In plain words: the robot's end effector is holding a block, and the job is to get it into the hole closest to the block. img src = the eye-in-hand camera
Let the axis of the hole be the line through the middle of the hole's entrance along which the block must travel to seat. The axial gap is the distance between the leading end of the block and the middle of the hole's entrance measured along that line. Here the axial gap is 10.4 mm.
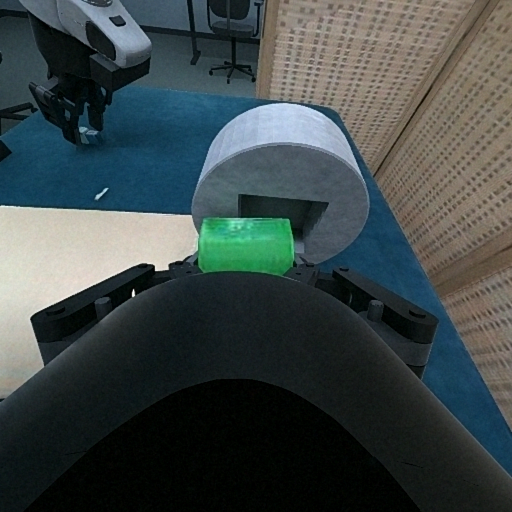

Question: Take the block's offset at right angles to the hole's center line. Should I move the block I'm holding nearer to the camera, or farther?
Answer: I should move it nearer.
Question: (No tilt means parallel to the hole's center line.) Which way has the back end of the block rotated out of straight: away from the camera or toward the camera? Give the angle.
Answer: Toward the camera, 9°
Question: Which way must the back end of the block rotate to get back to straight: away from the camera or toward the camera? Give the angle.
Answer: Away from the camera, 9°
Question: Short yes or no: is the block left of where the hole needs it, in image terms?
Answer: Yes
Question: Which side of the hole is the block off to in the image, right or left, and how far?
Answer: Left, 24.1 mm
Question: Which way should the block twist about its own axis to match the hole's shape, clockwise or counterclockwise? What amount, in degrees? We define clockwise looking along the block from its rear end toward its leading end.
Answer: clockwise, 3°
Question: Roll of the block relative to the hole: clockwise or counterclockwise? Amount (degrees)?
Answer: counterclockwise, 3°
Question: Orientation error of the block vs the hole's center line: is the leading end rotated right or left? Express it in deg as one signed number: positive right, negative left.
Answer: -4
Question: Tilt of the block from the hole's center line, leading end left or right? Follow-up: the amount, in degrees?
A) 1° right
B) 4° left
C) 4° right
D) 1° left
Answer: B
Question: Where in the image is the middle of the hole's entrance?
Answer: (276, 228)
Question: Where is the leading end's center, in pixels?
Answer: (246, 247)
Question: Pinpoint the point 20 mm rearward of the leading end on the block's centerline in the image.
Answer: (246, 265)
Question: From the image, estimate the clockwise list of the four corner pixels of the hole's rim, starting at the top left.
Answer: (238, 193), (329, 202), (305, 253), (237, 247)
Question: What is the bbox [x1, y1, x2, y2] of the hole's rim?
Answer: [237, 193, 329, 253]
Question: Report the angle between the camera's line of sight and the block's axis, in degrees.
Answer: 43°
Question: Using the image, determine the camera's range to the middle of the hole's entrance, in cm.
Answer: 17.0 cm
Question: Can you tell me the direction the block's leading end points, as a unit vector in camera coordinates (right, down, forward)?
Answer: [-0.02, -0.72, 0.70]
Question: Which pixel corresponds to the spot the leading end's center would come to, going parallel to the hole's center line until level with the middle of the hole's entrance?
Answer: (247, 238)
